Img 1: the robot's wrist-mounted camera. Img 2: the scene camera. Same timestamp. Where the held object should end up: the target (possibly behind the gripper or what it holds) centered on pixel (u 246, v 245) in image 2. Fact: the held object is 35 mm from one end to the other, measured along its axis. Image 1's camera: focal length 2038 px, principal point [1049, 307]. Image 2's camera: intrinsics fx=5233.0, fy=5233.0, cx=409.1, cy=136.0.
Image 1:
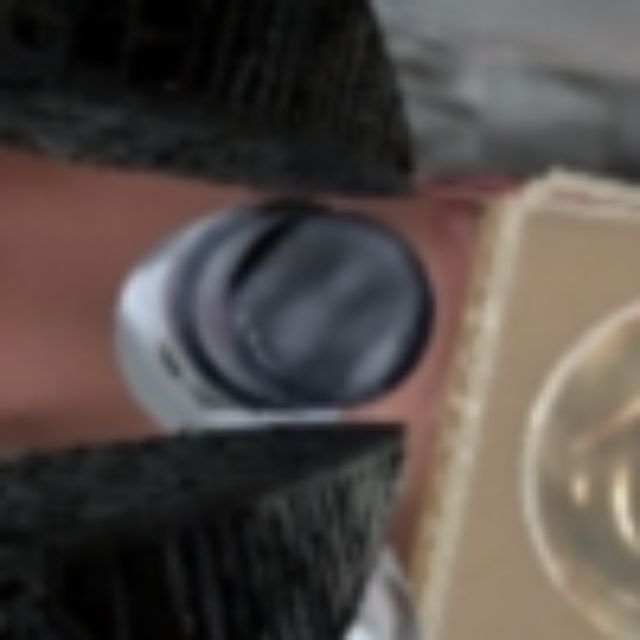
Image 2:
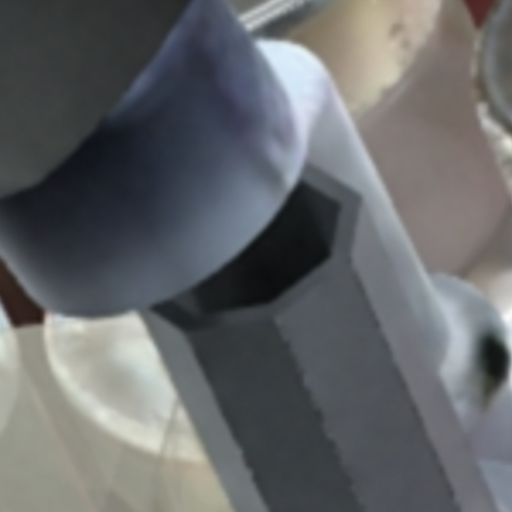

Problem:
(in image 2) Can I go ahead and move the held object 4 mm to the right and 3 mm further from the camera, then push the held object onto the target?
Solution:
No. Tilt the held object's back end 8.8° to the right and 3.3° nearer to the camera, pivoting on its leading end. Then make that move, and slide it straight on.
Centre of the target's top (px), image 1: [242, 339]
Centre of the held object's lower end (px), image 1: [268, 304]
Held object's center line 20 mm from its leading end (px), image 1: [304, 308]
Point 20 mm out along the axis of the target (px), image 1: [238, 343]
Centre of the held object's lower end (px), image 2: [163, 198]
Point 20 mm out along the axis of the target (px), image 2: [140, 13]
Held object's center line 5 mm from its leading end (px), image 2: [124, 143]
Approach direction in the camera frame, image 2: [0.31, 0.74, 0.59]
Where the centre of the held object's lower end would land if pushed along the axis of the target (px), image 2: [206, 292]
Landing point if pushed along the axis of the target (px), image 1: [268, 304]
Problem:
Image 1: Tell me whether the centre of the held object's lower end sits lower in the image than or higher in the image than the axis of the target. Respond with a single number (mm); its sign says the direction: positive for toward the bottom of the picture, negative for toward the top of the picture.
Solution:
-4
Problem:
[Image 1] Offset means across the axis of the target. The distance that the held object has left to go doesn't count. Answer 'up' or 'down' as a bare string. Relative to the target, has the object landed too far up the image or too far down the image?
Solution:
up
